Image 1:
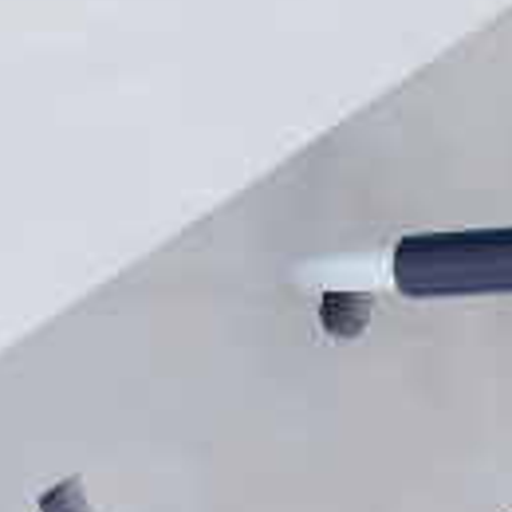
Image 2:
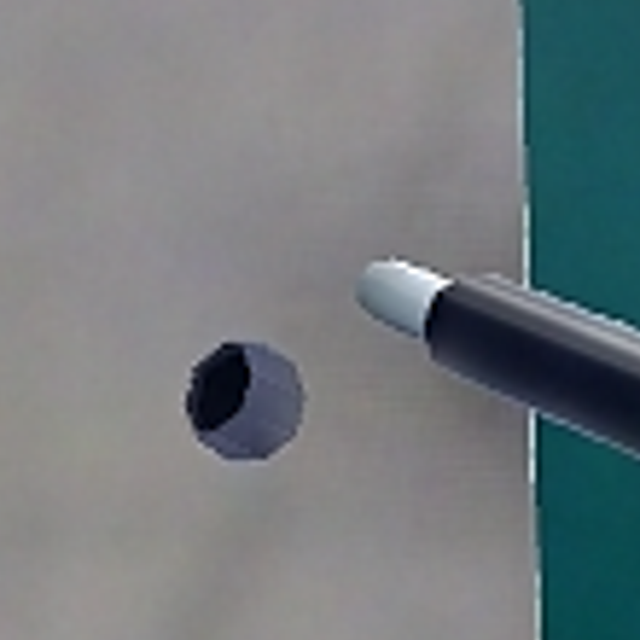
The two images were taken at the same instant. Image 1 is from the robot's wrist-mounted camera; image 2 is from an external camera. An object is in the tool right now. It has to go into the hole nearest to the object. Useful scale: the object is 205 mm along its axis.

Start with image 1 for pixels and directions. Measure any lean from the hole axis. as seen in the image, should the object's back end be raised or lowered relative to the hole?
it should be lowered.
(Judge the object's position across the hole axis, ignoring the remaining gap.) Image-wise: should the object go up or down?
Down
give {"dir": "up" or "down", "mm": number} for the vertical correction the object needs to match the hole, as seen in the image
{"dir": "down", "mm": 1}
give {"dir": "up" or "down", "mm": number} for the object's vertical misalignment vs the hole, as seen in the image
{"dir": "up", "mm": 1}
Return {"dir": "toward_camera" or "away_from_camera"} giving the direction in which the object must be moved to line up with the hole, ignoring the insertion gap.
{"dir": "away_from_camera"}
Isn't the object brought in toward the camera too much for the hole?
Yes
